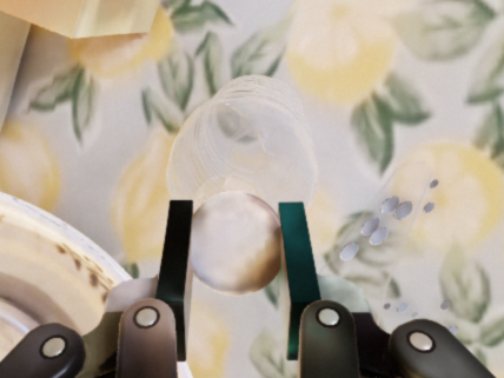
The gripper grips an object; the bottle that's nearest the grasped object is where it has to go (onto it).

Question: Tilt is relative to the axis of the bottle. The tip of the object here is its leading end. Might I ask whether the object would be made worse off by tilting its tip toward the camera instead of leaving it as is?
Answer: No

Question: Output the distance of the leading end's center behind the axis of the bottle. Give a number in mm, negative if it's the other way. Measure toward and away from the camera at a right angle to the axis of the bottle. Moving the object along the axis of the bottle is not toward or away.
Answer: 1.9

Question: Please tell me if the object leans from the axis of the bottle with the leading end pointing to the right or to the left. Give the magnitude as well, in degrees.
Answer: 2 degrees left

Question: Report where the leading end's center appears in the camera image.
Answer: [235, 238]

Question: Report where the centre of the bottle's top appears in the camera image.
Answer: [225, 221]

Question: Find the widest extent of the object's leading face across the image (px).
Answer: 97

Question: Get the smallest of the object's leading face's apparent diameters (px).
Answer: 93

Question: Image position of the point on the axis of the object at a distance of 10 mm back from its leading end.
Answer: [235, 242]

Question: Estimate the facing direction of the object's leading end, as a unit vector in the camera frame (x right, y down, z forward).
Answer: [-0.01, 0.15, 0.99]

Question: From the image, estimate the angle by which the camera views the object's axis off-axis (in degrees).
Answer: 7

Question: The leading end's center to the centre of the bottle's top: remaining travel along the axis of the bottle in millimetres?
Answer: 5.8 mm

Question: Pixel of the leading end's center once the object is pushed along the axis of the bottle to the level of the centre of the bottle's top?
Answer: [237, 230]

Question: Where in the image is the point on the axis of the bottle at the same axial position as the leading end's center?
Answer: [223, 228]

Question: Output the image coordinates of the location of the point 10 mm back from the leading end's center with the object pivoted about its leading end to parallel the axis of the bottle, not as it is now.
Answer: [232, 251]
